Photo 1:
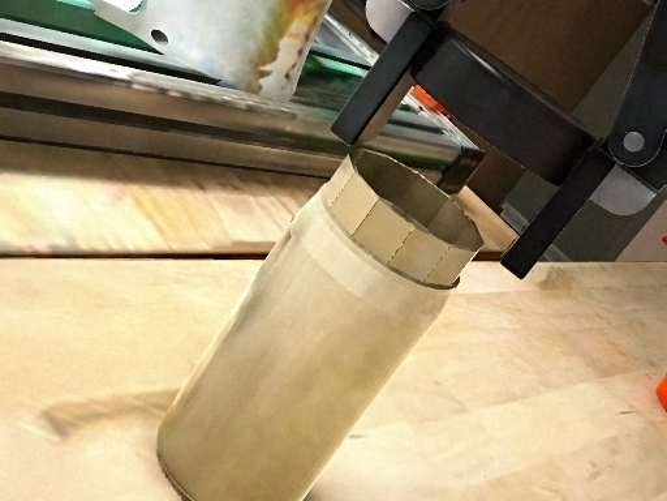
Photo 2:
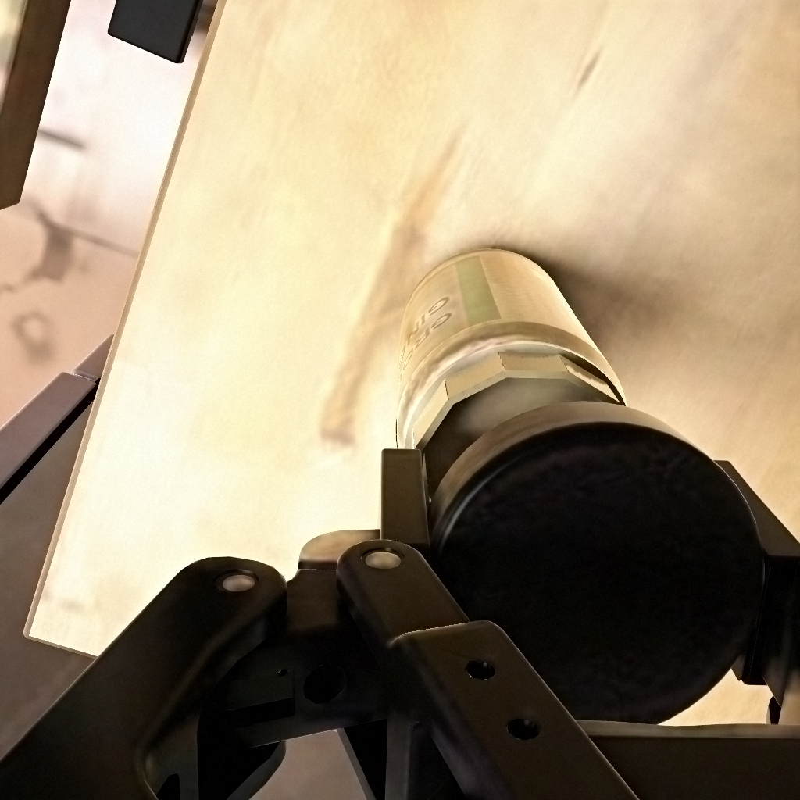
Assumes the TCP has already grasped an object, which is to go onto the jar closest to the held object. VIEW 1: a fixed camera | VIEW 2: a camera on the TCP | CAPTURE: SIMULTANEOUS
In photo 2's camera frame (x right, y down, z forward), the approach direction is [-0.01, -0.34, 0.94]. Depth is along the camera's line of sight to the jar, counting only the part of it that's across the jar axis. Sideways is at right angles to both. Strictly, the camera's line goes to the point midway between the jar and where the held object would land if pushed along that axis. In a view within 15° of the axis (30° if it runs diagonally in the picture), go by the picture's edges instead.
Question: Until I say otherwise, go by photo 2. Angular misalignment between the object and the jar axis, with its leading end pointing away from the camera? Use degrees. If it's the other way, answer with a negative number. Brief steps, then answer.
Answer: If it were straight, the object would be seen about 31° from end-on
It's seen about 24° from end-on
Its tail end leans 31 - 24 = 7° towards the camera, so its leading end points away from the camera
Answer: 7

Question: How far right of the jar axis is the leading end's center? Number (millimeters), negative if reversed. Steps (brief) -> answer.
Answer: Leading end at (574, 550), jar at (527, 480)
Gap along the axis ≈ 25.4 mm
Pushed straight on, it lands at (548, 482)
Its miss has a component of 19.3 px right
Scale that way ≈ 5.52 px/mm
Offset = 19.3 / 5.52 = 3.5 mm
Answer: 3.5

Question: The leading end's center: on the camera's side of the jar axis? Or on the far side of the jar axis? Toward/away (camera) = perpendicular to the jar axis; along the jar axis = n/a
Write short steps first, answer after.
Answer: Photo 2: leading end at (574, 550), jar at (527, 480)
Photo 1: leading end at (485, 130), jar at (416, 198)
Let g be the gap along the axis, d the offset away from photo 2's camera, and s the offset to the right in photo 2
s ≈ 3.5 mm
In photo 2 it looks 12.7 mm out along the axis: 0.44 g + 0.9 d - 0.02 s = 12.7
In photo 1 it looks 24.1 mm out along the axis: 0.96 g - 0.27 d + 0.08 s = 24.1
Solving: g = 25.3 mm, d = 1.8 mm
Answer: Far side
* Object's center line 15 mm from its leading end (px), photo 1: (522, 82)
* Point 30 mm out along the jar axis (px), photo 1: (484, 106)
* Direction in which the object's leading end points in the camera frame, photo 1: [-0.58, 0.78, 0.24]
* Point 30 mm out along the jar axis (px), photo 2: (554, 562)
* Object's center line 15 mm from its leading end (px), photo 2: (596, 590)
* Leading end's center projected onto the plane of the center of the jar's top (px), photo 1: (428, 207)
